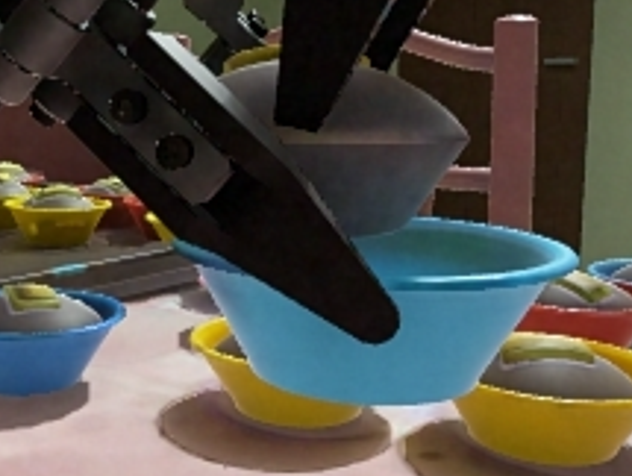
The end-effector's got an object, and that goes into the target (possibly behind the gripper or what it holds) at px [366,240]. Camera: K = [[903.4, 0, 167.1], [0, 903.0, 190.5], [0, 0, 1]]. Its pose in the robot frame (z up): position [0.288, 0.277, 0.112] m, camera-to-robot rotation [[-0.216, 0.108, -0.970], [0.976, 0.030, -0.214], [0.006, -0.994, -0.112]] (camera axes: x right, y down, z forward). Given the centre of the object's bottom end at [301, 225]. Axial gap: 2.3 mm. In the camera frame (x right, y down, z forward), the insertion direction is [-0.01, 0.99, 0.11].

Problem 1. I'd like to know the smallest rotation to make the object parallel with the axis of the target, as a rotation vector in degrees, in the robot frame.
[0, 0, 0]

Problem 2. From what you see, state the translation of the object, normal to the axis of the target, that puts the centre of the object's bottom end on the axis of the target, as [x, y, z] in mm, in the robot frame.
[1.8, 13.0, 0.0]

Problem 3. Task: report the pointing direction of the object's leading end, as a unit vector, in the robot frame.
[0.01, 0.00, -1.00]
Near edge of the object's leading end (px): [296, 241]
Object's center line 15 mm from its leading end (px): [302, 151]
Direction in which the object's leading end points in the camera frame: [-0.01, 0.99, 0.11]
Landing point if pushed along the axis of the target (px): [300, 236]
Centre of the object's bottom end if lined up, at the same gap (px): [366, 229]
